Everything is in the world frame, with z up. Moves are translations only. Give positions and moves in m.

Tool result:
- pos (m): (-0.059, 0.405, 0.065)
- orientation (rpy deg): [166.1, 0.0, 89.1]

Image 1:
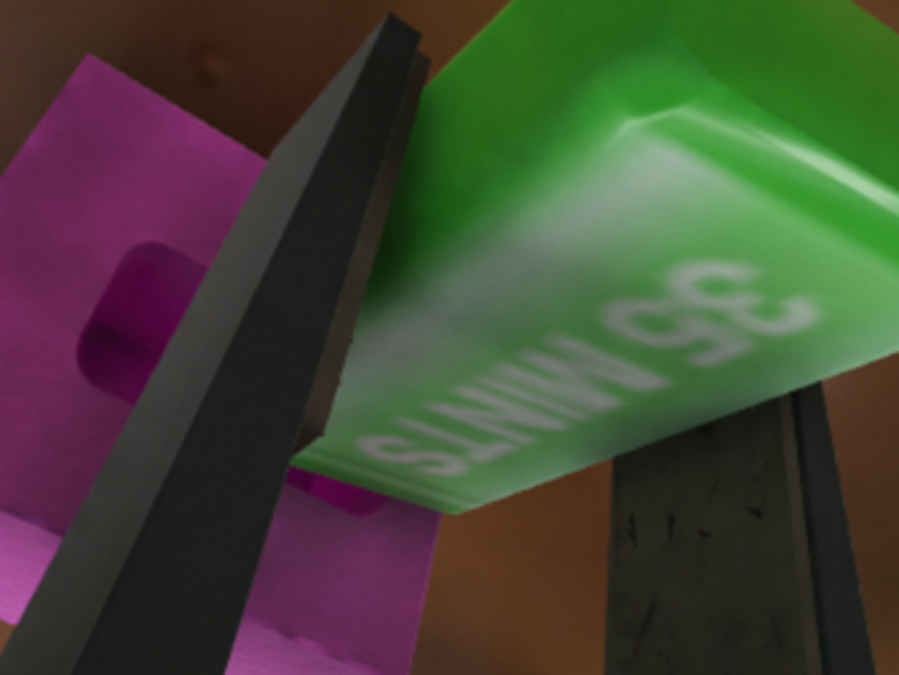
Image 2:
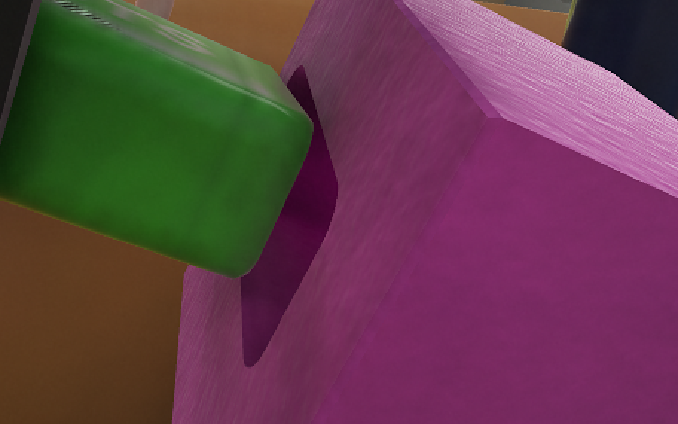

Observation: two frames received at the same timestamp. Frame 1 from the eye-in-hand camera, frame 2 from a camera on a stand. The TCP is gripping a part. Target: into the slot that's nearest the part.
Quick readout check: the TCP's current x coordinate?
-0.059
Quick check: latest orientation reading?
[166.1, 0.0, 89.1]
